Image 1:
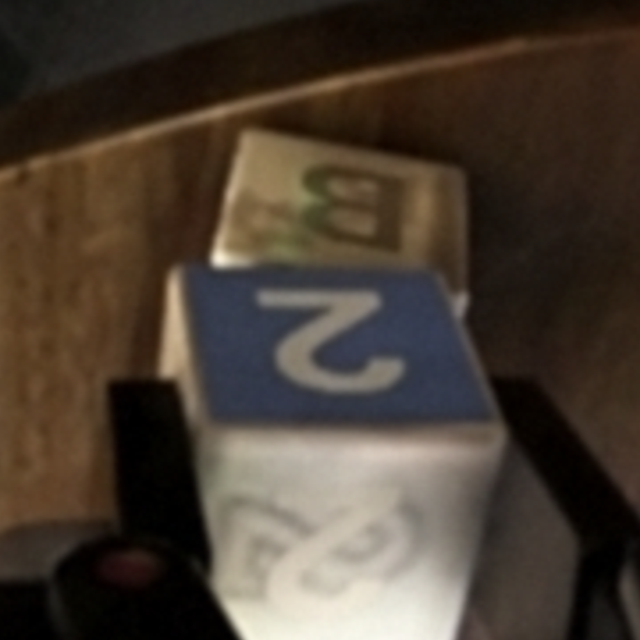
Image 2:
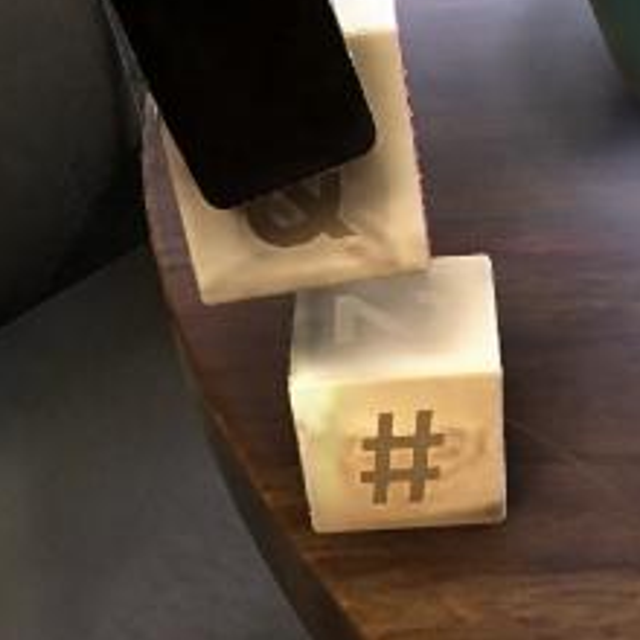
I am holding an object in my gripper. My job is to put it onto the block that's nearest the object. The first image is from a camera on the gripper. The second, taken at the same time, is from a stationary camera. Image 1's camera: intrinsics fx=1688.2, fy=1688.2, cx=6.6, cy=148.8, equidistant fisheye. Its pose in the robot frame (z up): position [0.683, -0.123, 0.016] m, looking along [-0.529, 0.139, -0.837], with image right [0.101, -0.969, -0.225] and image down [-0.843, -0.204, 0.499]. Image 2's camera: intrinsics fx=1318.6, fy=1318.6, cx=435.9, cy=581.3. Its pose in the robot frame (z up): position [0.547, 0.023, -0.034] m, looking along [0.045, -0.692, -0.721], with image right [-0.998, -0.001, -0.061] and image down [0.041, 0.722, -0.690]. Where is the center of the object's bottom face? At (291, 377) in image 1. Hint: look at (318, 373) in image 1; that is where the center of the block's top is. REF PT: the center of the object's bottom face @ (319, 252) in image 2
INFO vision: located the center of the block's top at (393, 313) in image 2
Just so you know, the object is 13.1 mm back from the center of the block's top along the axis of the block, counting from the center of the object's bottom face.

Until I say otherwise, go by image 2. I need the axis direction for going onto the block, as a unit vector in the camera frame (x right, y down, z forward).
[0.06, 0.69, 0.72]
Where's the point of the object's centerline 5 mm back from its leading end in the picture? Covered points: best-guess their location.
(312, 216)
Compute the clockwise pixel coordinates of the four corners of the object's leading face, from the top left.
(221, 234), (423, 203), (433, 274), (200, 309)
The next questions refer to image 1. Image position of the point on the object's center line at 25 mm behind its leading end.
(327, 523)
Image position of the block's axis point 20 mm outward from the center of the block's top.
(304, 483)
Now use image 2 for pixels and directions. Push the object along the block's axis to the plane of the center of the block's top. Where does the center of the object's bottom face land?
(331, 332)
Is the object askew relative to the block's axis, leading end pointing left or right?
Right
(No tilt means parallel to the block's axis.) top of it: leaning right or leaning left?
left
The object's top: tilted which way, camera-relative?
Away from the camera.
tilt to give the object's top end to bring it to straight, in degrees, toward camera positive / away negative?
+13°
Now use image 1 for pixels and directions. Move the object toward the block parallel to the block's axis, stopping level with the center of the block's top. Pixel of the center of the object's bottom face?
(301, 308)
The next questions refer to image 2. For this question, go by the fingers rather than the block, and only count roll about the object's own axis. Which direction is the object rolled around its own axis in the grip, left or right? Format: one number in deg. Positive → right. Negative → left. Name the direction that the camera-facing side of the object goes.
-1
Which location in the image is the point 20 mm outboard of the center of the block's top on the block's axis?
(380, 188)
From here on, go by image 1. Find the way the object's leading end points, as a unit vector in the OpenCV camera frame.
[0.00, -0.46, 0.89]
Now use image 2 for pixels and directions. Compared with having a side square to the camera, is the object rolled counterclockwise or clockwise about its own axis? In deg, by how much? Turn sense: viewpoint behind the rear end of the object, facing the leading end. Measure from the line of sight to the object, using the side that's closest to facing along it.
Clockwise, 5 degrees
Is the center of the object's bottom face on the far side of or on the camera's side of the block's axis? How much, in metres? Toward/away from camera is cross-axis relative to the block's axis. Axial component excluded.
Camera's side, 0.0029 m
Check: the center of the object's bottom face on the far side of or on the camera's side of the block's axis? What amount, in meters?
Camera's side, 0.0029 m
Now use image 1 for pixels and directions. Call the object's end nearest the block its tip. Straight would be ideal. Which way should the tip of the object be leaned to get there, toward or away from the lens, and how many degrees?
Toward the lens, 3°
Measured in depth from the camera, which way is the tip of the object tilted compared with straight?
Away from the camera
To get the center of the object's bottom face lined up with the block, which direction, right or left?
Right
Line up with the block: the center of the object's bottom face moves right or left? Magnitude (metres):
Right, 0.0030 m
